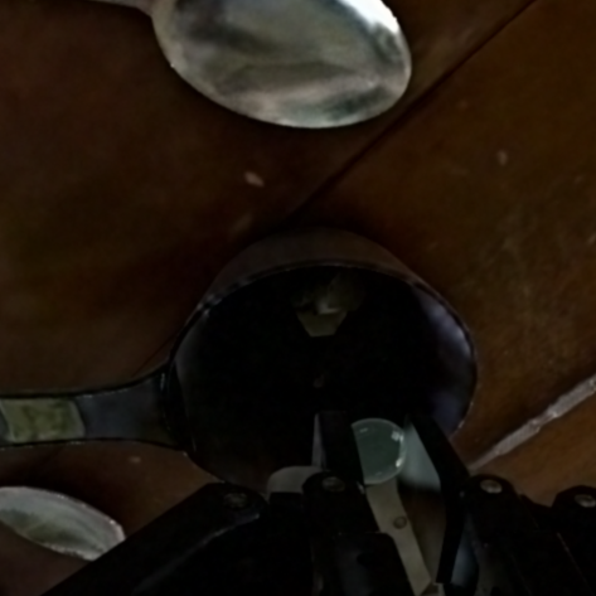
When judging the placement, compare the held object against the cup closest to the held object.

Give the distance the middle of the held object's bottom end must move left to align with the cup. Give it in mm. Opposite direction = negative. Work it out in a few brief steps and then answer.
Leading end at [369, 443], cup at [323, 398]
Gap along the axis ≈ 21.6 mm
Pushed straight in, it lands at [360, 389]
Its miss has a component of 37.9 px right
Scale that way ≈ 3.61 px/mm
Offset = 37.9 / 3.61 = 10.5 mm
=> 10.5
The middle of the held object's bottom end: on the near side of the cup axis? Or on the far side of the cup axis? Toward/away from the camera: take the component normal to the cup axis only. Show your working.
Leading end at [369, 443], cup at [323, 398]
Gap along the axis ≈ 21.6 mm
Pushed straight in, it lands at [360, 389]
Its miss has a component of 3.4 px to the near side
Scale that way ≈ 2.8 px/mm
Offset = 3.4 / 2.8 = 1.2 mm
=> Near side
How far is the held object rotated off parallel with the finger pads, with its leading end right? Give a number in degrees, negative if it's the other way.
0
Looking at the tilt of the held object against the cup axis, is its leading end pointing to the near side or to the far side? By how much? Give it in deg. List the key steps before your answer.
If it were straight, the held object would be seen about 44° from end-on
It's seen about 40° from end-on
Its tail end leans 44 - 40 = 4° to the near side, so its leading end points to the far side
=> Far side, 4°
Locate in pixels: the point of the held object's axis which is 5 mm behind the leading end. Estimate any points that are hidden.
[372, 455]
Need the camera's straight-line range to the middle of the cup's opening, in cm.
19.2 cm
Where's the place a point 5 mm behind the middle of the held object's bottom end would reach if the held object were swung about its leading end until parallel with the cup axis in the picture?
[372, 456]
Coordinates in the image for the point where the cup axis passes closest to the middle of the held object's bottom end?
[329, 452]
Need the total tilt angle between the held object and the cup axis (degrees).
3°
